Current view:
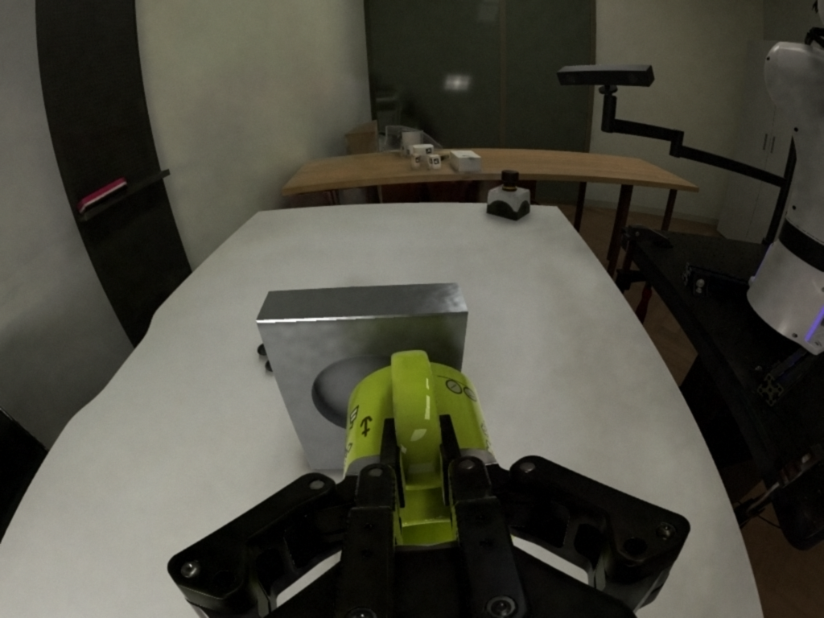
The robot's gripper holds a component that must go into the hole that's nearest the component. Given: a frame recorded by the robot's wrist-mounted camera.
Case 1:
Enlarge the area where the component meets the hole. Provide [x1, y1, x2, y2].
[220, 210, 610, 600]
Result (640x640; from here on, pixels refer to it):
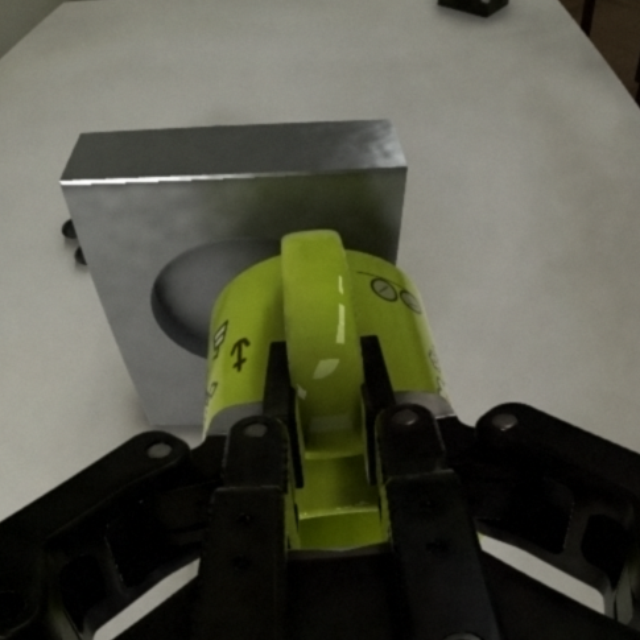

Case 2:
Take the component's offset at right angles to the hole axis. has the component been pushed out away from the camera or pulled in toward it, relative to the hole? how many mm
pulled in toward the camera, 11.0 mm

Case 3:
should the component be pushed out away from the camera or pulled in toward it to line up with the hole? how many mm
pushed out away from the camera, 11.0 mm

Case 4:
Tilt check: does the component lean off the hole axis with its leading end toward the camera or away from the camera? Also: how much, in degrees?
Away, 1.4 degrees
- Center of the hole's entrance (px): (249, 309)
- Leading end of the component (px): (317, 325)
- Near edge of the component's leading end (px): (319, 247)
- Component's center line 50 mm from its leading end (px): (329, 435)
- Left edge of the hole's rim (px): (151, 311)
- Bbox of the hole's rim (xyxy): [150, 237, 348, 366]
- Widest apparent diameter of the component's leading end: 212 px
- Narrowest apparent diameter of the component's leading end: 137 px
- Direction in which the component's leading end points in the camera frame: [-0.08, -0.56, 0.83]
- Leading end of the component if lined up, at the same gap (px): (249, 344)
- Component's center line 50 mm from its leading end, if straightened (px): (328, 437)
